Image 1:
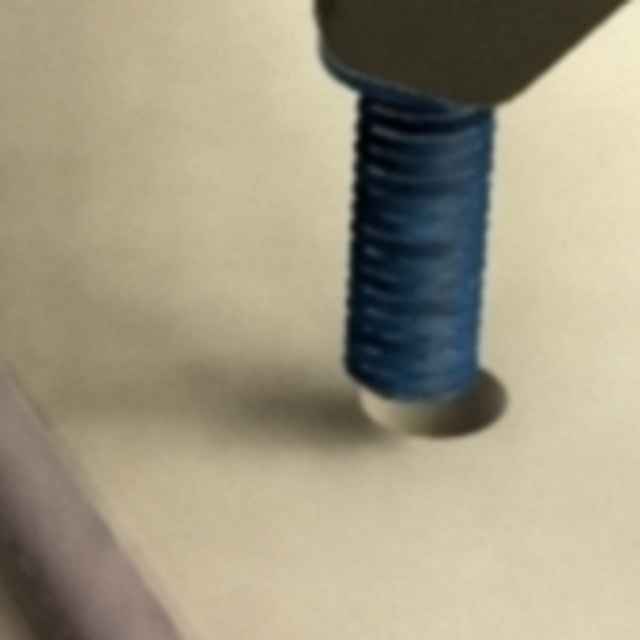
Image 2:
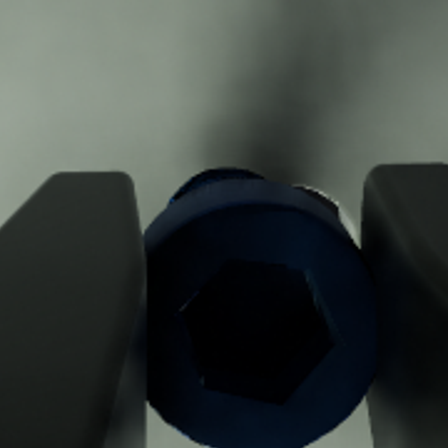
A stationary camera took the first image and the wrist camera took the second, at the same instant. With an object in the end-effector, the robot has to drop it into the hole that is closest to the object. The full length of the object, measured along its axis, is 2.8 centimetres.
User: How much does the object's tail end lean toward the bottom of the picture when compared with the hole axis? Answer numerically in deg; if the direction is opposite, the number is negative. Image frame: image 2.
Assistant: +1

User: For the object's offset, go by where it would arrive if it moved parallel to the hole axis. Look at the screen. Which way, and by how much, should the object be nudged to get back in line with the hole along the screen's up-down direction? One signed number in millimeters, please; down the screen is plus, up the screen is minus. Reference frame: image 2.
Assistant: +2 mm

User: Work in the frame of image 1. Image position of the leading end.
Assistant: [410, 369]

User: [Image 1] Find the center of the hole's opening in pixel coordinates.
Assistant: [433, 394]

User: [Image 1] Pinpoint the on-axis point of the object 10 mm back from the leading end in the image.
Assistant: [419, 223]

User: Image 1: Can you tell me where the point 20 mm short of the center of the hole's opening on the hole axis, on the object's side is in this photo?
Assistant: [448, 109]

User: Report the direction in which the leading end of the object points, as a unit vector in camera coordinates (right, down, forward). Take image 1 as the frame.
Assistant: [-0.07, 0.91, 0.40]

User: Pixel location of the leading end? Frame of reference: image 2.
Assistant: [226, 231]

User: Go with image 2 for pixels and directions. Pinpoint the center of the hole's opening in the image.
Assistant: [287, 256]

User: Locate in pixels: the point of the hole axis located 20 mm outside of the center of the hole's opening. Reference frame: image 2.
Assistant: [308, 315]

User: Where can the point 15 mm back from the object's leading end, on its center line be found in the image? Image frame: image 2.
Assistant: [239, 278]

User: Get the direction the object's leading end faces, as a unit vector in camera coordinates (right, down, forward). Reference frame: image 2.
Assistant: [0.03, -0.09, 1.00]

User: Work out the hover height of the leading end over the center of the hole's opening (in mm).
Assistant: 5

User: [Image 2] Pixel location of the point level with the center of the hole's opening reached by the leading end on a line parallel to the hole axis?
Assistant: [224, 220]

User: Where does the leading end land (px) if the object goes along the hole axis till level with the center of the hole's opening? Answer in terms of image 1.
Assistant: [407, 433]

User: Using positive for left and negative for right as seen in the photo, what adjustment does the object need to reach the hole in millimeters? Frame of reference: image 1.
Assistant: -2 mm

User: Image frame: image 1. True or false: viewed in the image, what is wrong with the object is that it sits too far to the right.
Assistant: False

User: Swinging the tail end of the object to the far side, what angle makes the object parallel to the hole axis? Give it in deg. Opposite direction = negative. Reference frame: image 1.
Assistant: -1
